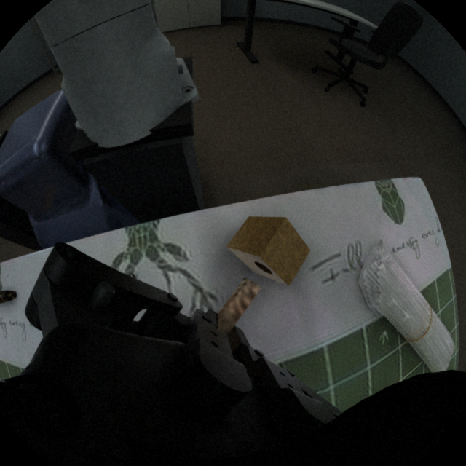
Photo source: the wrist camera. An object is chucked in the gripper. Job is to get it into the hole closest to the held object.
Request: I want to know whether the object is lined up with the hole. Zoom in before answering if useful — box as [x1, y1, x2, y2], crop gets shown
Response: [200, 240, 300, 340]
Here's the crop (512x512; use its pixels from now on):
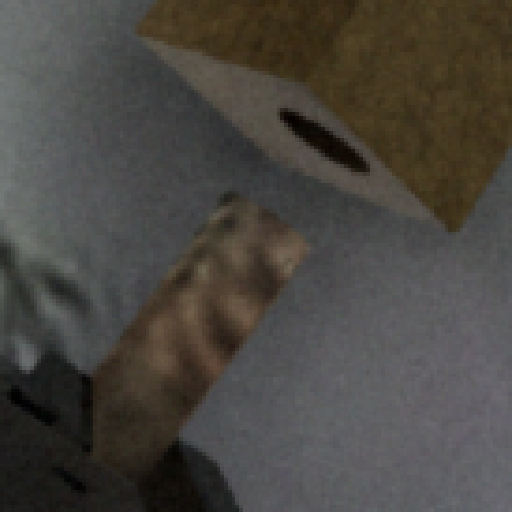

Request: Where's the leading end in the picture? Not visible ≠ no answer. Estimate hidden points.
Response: (269, 218)

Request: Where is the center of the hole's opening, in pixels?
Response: (323, 142)

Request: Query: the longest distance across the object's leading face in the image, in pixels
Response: 103 px

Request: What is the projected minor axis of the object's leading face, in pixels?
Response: 13 px

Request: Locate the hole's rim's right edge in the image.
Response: (369, 173)

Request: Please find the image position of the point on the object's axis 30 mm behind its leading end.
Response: (135, 402)

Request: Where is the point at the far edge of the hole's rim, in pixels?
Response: (317, 151)

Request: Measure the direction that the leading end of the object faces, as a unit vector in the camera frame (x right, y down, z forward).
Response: [0.59, -0.77, 0.27]

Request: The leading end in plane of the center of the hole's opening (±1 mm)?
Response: No

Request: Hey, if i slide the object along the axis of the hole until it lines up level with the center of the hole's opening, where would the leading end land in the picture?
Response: (325, 138)

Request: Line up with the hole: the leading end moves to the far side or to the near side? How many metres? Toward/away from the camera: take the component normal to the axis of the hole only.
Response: Unclear from this view: probably between 0.001 m to the far side and 0.011 m to the far side. I'd look again from closer, or from another side.

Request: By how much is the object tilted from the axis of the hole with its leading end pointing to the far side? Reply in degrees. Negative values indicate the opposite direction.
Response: 0

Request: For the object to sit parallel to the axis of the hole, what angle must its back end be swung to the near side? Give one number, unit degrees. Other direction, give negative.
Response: 0
